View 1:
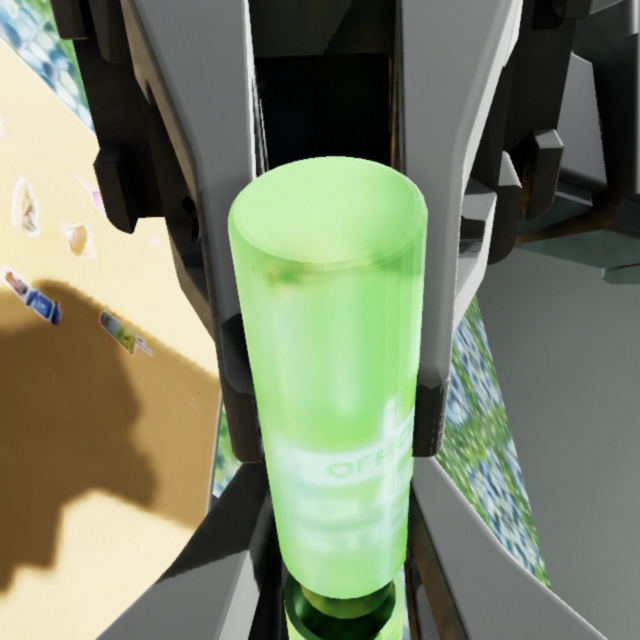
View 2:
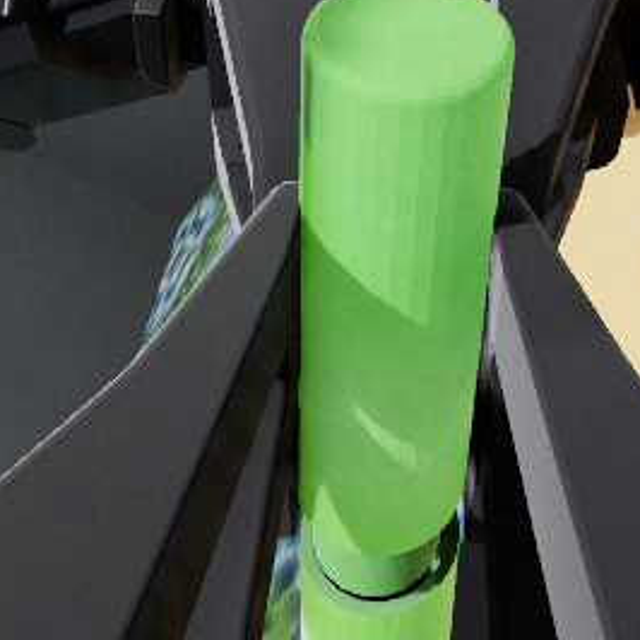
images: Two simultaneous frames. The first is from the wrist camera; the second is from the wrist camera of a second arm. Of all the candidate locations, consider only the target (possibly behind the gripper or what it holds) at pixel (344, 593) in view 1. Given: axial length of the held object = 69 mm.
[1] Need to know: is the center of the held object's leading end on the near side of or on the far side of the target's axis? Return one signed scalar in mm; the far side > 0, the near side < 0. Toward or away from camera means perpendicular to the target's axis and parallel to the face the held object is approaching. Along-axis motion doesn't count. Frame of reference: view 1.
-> 2

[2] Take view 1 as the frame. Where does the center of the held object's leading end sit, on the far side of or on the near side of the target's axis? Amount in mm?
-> far side, 2 mm

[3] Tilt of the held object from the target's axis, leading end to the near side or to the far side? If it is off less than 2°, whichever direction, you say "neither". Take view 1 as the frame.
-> neither

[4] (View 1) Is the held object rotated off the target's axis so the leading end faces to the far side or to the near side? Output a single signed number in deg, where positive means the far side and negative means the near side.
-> 1

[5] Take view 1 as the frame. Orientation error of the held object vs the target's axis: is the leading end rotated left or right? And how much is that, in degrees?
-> right, 1°
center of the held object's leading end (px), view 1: [346, 573]
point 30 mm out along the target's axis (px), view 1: [341, 476]
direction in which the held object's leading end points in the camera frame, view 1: [0.05, 0.73, 0.68]
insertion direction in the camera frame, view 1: [0.04, 0.75, 0.67]
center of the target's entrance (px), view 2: [380, 528]
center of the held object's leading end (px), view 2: [376, 529]
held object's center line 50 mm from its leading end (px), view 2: [399, 190]
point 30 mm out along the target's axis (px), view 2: [388, 349]
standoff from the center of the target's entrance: 3 mm
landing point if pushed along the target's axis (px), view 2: [376, 544]
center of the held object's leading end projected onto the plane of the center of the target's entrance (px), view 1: [346, 582]

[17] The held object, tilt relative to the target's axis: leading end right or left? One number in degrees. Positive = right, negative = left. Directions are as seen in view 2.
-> -1

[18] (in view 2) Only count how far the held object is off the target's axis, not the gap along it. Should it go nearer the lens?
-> No
